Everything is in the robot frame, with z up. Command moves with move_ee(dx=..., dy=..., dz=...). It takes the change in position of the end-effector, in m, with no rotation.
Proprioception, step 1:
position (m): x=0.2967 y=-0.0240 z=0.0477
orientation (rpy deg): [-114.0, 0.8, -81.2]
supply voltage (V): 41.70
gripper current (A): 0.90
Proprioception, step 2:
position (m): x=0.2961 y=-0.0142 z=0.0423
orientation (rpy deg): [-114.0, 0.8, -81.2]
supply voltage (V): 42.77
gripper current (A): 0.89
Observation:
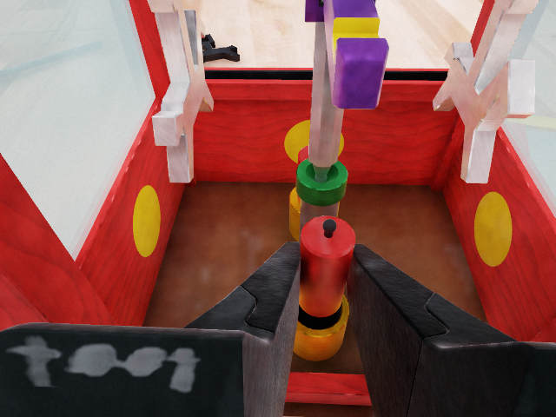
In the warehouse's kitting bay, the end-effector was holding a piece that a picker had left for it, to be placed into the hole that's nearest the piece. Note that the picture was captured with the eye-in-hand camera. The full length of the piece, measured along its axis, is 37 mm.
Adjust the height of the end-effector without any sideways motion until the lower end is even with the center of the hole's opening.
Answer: move_ee(dx=0.0000, dy=0.0000, dz=-0.0009)
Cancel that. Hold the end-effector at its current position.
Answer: move_ee(dx=0.0000, dy=0.0000, dz=0.0000)
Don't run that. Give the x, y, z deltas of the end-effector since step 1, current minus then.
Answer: x=-0.0006 y=0.0098 z=-0.0054
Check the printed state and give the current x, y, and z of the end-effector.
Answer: x=0.2961 y=-0.0142 z=0.0423
